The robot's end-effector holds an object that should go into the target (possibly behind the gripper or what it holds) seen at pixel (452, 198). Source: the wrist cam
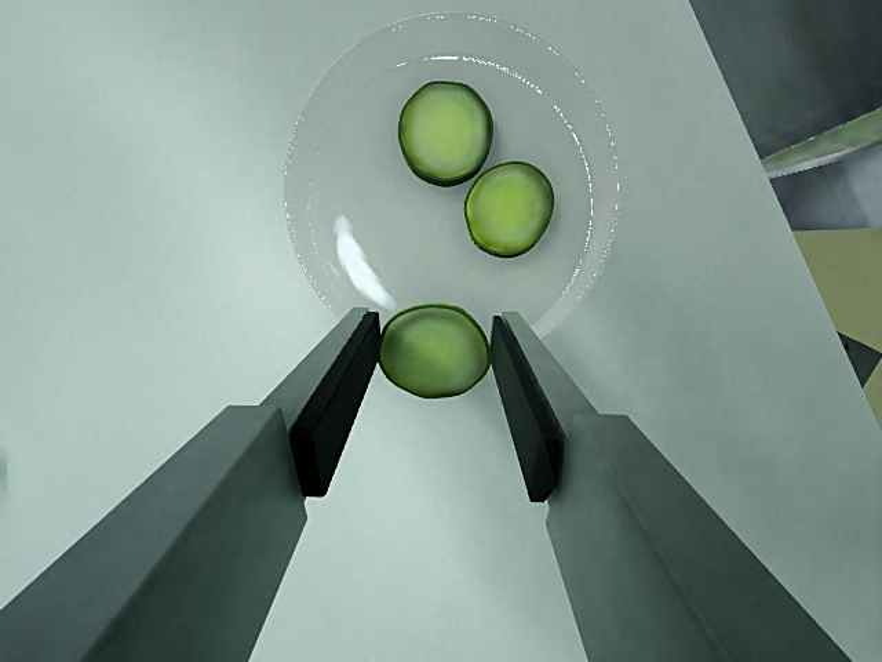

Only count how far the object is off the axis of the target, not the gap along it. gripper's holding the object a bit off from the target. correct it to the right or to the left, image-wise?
to the right
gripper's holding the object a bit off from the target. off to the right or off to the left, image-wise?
to the left
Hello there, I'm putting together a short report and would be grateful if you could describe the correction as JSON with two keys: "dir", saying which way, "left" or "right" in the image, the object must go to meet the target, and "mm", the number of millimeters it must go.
{"dir": "right", "mm": 5}
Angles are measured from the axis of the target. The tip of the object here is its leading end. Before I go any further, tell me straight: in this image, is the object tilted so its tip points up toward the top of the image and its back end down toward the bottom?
Yes
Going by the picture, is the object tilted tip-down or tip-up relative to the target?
tip-up
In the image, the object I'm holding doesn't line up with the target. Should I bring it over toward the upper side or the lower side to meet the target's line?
upper
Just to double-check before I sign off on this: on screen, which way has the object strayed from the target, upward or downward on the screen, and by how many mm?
Downward, 45 mm
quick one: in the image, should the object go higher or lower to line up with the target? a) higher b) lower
a
